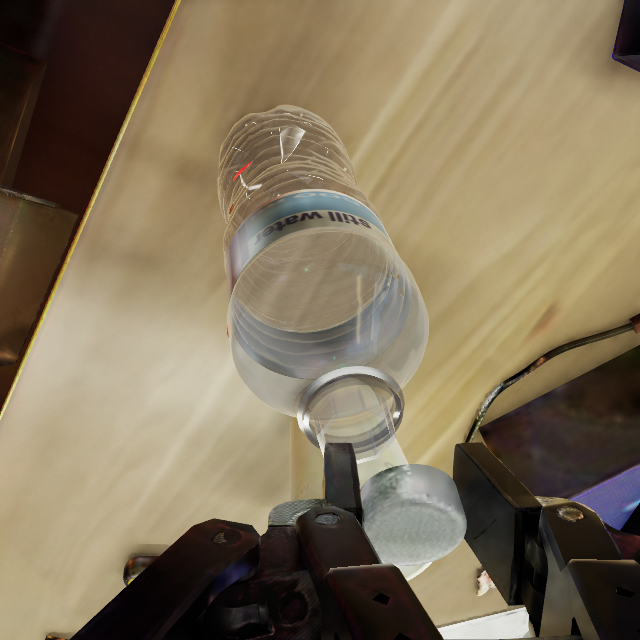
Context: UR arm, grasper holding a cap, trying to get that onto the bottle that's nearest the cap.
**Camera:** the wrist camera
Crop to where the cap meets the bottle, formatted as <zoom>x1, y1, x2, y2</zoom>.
<zoom>270, 380, 490, 600</zoom>
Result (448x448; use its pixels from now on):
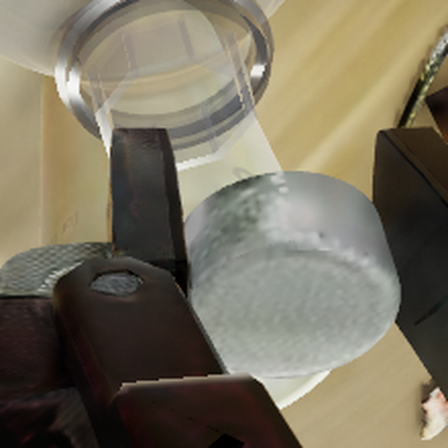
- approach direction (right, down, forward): [-0.14, -0.58, 0.81]
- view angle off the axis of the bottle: 47 degrees
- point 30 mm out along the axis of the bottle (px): [229, 314]
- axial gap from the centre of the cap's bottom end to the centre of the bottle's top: 14.8 mm
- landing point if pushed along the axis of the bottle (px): [250, 154]
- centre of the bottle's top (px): [177, 116]
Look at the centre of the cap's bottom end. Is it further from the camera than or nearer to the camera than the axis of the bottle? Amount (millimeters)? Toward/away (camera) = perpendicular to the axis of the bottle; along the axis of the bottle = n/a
10.6 mm further
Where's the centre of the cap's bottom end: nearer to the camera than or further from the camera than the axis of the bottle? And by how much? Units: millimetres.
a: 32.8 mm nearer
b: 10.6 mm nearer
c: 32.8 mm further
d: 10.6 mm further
d
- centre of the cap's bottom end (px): [278, 243]
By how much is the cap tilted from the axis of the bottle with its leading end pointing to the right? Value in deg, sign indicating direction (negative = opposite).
4
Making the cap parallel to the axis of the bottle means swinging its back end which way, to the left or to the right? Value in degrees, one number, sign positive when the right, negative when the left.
4
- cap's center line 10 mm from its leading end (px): [293, 312]
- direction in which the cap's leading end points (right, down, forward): [-0.07, -0.59, 0.81]
